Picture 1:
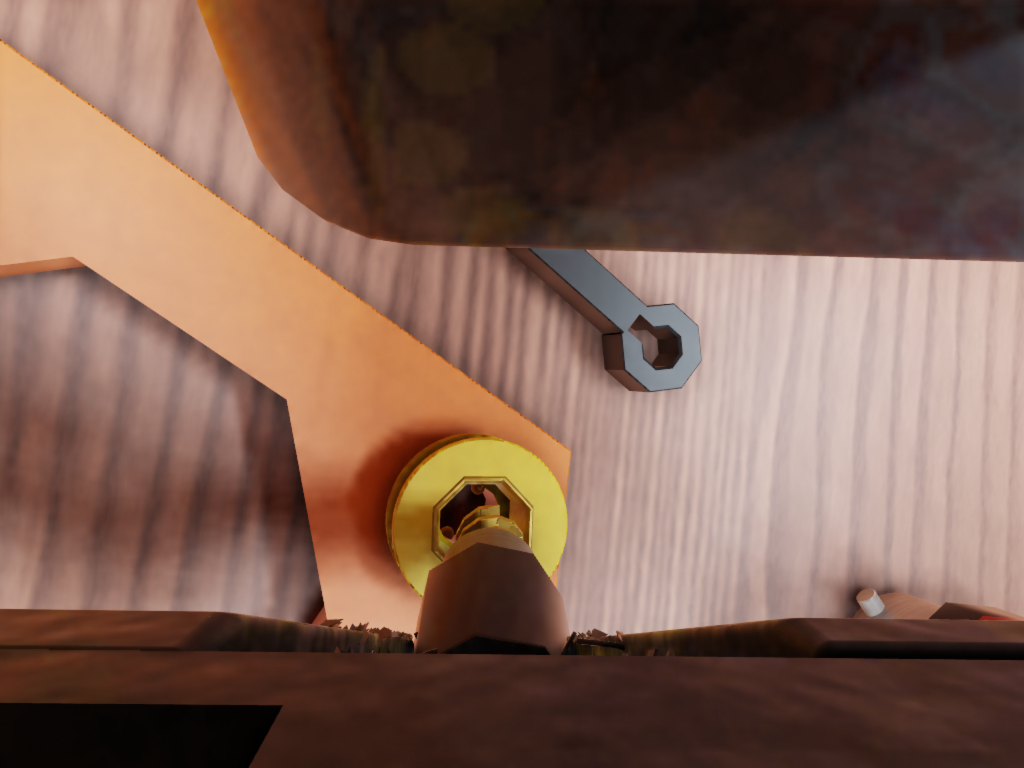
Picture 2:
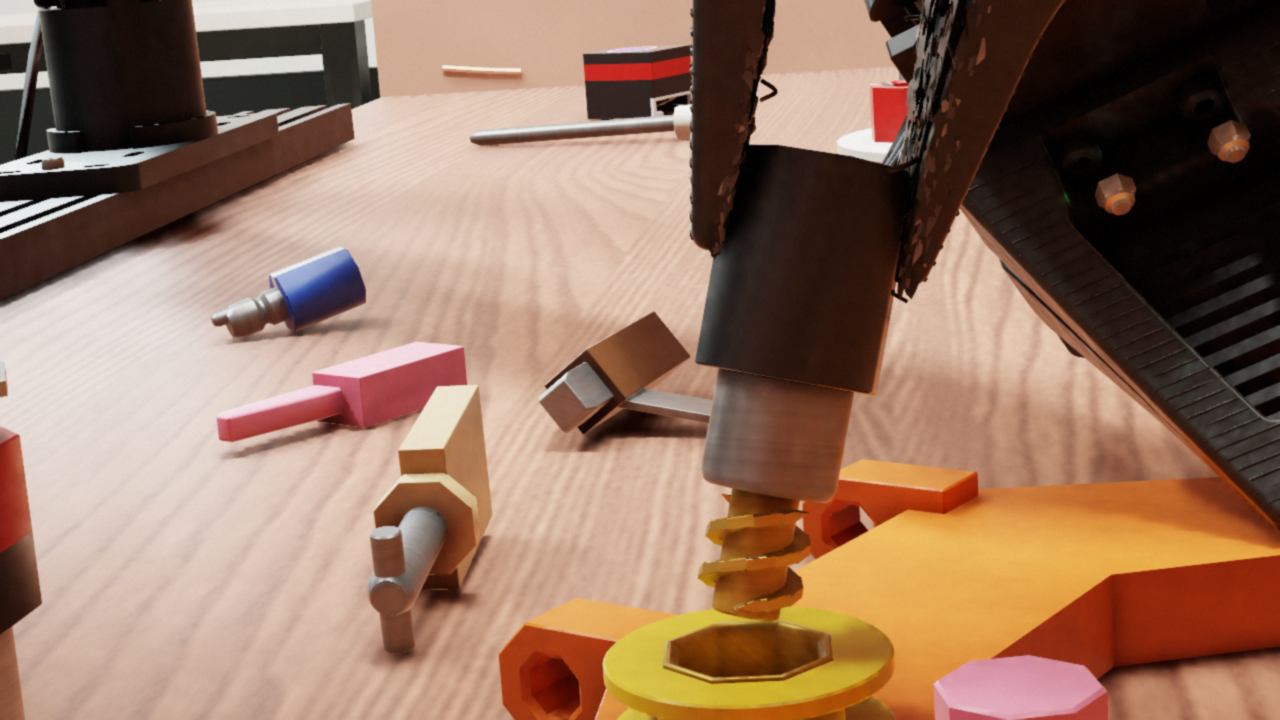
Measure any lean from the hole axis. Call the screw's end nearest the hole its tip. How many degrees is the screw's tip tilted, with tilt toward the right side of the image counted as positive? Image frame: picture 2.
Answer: -14°
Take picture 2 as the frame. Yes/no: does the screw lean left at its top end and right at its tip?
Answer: no
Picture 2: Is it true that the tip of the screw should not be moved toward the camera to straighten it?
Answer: Yes
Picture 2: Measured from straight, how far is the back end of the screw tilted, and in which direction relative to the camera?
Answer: 13°, away from the camera
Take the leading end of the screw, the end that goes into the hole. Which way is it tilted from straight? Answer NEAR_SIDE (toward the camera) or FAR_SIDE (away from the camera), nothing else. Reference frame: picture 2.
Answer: NEAR_SIDE
